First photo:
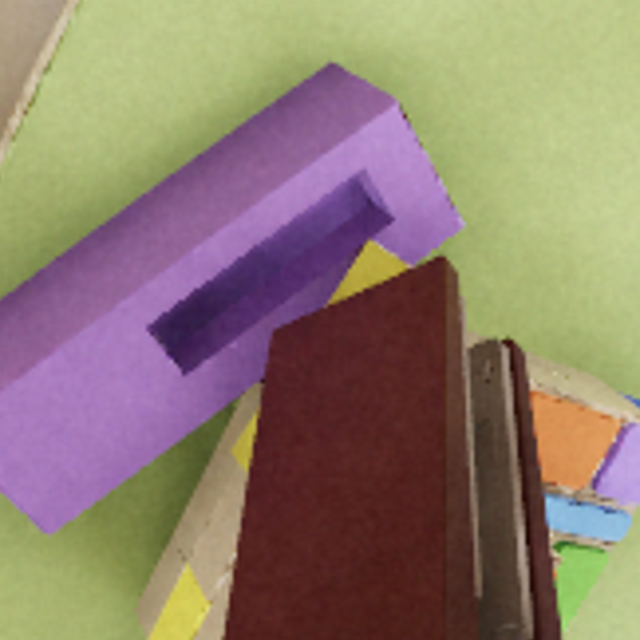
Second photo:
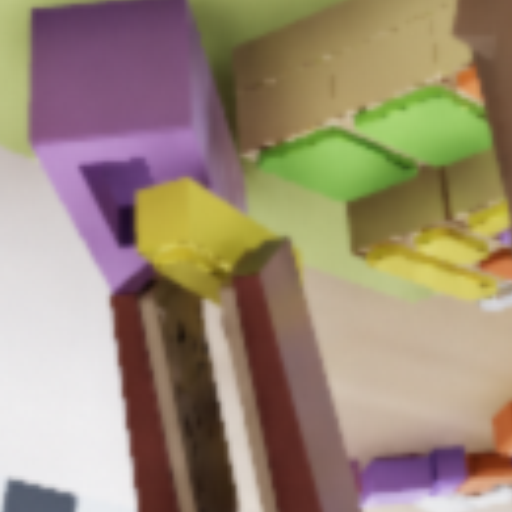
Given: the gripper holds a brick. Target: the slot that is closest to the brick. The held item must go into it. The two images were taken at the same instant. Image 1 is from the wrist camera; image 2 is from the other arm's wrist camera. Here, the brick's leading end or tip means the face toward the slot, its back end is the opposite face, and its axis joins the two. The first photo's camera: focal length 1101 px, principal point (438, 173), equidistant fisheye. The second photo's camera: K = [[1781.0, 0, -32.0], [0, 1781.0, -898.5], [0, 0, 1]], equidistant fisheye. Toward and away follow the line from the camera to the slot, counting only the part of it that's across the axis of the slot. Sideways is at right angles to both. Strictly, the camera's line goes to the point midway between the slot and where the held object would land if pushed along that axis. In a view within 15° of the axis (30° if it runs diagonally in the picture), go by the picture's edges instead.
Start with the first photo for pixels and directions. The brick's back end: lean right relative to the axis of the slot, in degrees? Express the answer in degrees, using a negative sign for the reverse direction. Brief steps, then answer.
Leading end at (321, 359)
10 mm back along its center line: (358, 394)
If it were straight, that would be at (355, 397)
The difference has a component of 4.3 px right
At about 8.46 px/mm, that's 4.3 / 8.46 = 0.5 mm
Its back end leans asin(0.5 / 10) = 3° that way, so its leading end points left
=> 3
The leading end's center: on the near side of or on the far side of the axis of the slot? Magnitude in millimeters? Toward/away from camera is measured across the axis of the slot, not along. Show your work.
The first photo: leading end at (321, 359), slot at (273, 272)
The second photo: leading end at (221, 223), slot at (130, 205)
Let g be the gap along the axis, d the offset away from the first photo's camera, and s the offset to the right in the first photo
s ≈ -2.5 mm
In the first photo it looks 12.1 mm out along the axis: 0.52 g + 0.85 d + 0.02 s = 12.1
In the second photo it looks 3.1 mm out along the axis: 0.92 g - 0.09 d - 0.37 s = 3.1
Solving: g = 3.6 mm, d = 12.1 mm
=> Far side, 12.1 mm
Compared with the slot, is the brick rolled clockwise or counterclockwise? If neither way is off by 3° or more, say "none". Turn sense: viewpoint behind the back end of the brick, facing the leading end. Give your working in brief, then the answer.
Across its leading end, its midline runs from (254, 461) to (391, 253)
Matched to the slot, that would run from (222, 438) to (418, 281)
So it's rolled about 22° counterclockwise
=> Counterclockwise
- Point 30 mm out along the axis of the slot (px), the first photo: (379, 389)
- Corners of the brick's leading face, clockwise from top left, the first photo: (369, 239), (412, 266), (277, 471), (230, 451)
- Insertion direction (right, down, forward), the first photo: [-0.47, -0.31, 0.82]
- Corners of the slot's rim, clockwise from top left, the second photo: (76, 164), (143, 158), (179, 242), (119, 247)
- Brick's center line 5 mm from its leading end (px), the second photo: (222, 254)
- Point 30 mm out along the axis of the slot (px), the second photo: (134, 403)
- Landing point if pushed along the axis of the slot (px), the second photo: (220, 200)
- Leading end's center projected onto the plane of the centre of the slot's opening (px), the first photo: (310, 346)
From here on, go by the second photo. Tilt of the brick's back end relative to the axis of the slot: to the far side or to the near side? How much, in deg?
Near side, 3°
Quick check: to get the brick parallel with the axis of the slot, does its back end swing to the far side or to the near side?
Far side
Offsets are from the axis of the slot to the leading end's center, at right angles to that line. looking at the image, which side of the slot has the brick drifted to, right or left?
right
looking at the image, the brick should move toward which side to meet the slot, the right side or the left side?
the left side
